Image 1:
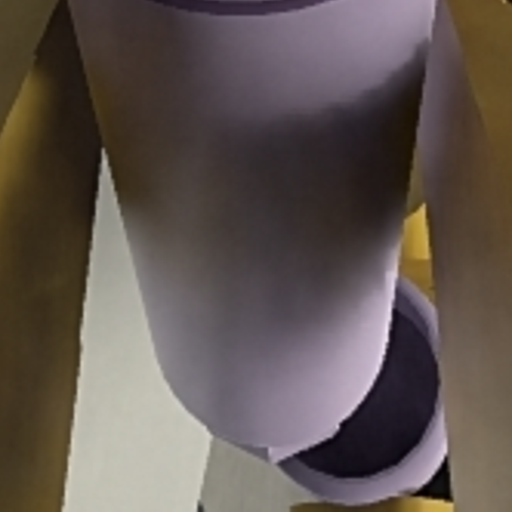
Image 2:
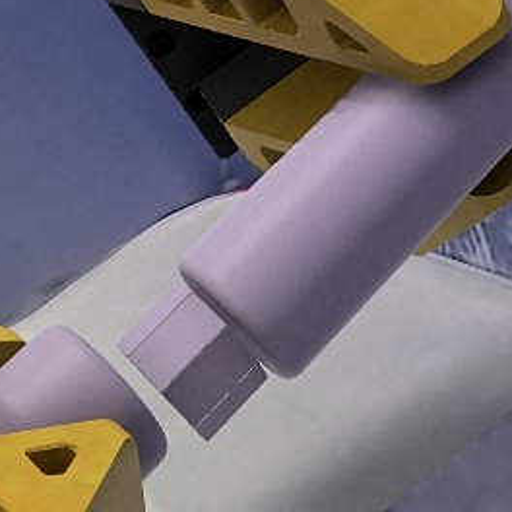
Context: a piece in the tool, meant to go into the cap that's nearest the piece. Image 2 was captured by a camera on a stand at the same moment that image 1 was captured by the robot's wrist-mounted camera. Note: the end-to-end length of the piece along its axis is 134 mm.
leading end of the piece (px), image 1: (271, 364)
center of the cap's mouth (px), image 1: (347, 370)
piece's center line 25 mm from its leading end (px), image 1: (267, 273)
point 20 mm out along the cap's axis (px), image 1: (327, 329)
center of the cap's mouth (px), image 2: (112, 384)
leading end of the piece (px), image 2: (160, 393)
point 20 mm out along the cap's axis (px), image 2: (224, 273)
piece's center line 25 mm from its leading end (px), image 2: (294, 255)
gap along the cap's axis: 4.3 mm
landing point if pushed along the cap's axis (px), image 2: (136, 418)
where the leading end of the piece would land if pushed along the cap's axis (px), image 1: (277, 372)
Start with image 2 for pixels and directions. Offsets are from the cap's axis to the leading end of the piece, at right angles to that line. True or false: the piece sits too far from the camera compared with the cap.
True
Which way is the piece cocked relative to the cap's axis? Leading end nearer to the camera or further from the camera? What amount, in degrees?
further, 9 degrees
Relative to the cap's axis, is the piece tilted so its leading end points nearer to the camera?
no
